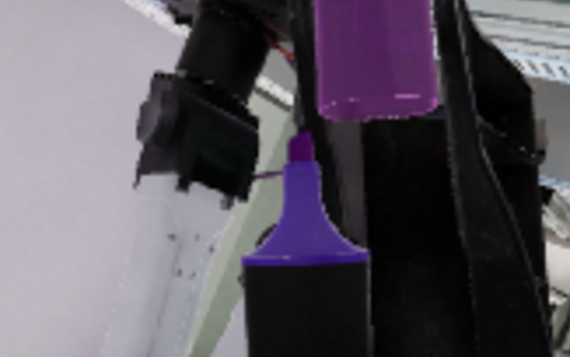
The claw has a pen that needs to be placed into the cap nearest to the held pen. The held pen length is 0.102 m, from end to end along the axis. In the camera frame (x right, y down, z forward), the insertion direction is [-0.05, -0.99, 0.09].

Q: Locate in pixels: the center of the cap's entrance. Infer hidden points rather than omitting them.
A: (378, 108)
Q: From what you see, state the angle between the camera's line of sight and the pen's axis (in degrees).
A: 84°
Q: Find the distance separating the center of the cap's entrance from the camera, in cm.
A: 15.3 cm
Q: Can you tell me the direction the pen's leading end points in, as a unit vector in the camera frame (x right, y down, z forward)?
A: [-0.04, -1.00, -0.08]
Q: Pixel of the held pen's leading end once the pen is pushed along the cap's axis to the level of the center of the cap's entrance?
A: (298, 102)
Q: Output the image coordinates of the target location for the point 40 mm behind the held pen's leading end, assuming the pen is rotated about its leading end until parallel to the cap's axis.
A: (308, 320)
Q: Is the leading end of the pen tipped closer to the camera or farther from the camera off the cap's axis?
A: Closer
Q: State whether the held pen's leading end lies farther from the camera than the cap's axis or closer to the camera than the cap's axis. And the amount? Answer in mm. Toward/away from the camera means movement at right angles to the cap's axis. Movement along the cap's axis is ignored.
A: Unclear from this view: somewhere between 12.0 mm closer and 1.0 mm closer. I'd look again from closer, or from another side.
